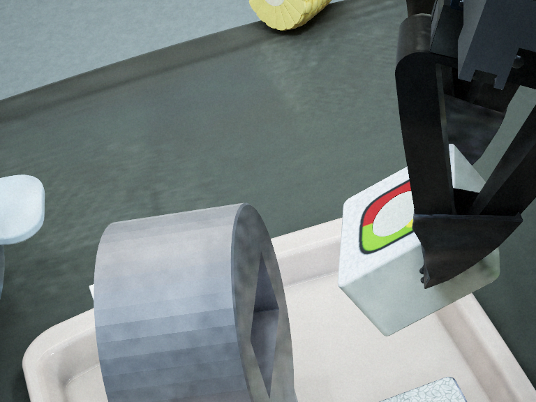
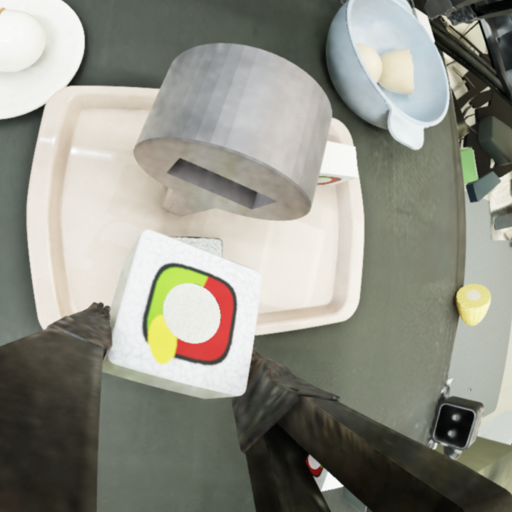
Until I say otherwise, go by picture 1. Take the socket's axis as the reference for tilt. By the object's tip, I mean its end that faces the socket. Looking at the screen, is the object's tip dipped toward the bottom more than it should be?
Yes
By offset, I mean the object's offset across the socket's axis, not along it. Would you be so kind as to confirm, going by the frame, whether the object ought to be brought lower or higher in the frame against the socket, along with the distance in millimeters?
Lower, 11.2 mm
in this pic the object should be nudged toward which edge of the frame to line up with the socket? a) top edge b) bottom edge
b
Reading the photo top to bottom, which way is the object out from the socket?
Toward the top
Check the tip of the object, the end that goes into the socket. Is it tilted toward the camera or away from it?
Away from it
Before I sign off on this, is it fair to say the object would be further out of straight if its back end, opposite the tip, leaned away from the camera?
No
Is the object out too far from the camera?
No
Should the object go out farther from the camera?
Yes
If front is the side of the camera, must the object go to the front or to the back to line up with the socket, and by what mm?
To the back, 16.2 mm.
